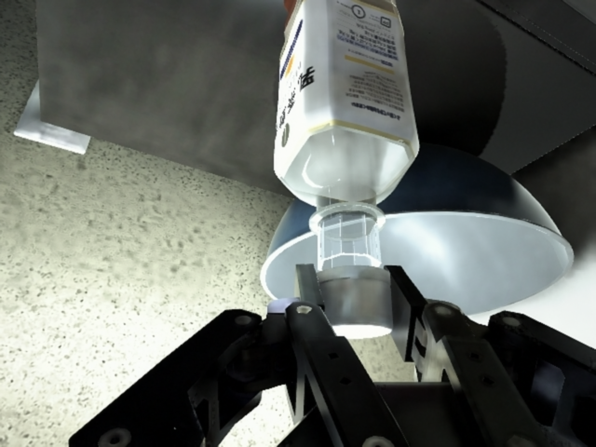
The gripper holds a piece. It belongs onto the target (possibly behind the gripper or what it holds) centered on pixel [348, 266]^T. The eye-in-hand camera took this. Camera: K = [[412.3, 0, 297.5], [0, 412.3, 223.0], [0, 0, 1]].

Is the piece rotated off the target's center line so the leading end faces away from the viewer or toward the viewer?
toward
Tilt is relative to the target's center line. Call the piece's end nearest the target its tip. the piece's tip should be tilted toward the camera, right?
no
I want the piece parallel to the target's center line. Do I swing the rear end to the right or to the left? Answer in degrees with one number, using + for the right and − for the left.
-1
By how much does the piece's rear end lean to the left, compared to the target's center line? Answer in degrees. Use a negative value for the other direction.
-1
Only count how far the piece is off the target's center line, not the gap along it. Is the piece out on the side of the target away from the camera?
No
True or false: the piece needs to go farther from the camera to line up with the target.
True
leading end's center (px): [350, 277]
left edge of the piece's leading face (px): [310, 279]
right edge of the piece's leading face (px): [390, 276]
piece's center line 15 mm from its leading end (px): [352, 315]
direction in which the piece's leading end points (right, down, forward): [0.00, -0.90, 0.43]
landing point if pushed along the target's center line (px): [349, 264]
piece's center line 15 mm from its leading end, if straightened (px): [351, 314]
